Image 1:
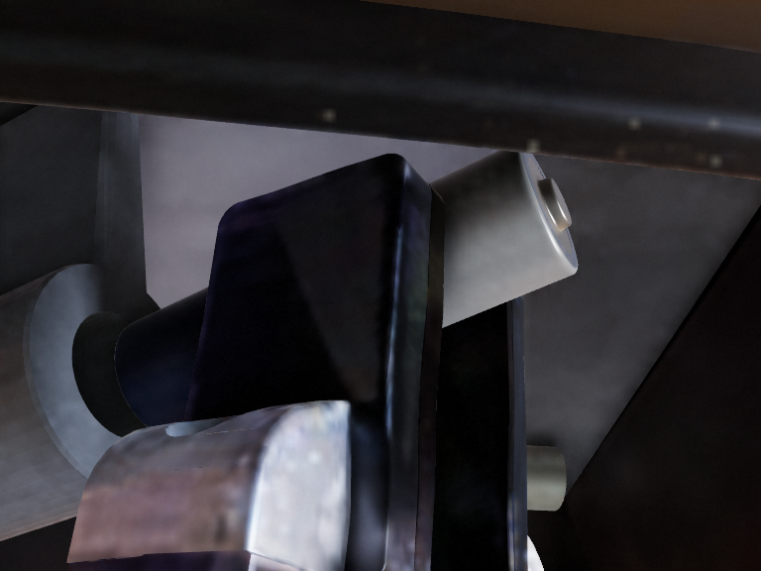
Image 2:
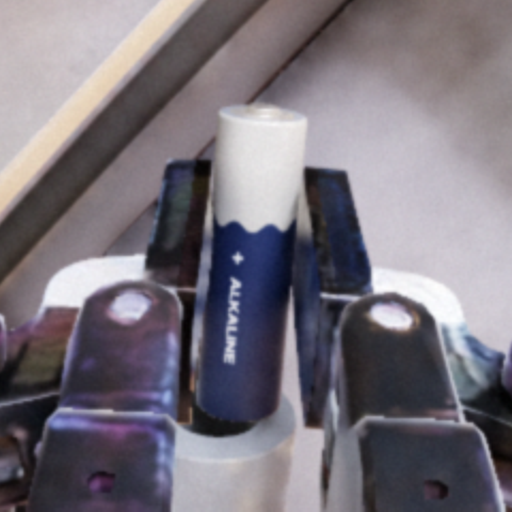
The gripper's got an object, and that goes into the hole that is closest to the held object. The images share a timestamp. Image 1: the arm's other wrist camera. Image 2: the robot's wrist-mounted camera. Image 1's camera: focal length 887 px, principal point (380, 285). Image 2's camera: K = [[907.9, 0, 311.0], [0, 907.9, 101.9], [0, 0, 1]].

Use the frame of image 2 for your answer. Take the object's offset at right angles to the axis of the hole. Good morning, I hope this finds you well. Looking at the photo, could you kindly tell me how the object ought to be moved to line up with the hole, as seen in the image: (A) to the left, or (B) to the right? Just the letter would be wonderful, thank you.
A
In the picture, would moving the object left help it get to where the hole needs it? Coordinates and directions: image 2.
Yes
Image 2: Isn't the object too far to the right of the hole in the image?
Yes
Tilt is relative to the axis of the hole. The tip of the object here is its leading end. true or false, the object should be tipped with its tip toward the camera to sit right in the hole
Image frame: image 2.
false
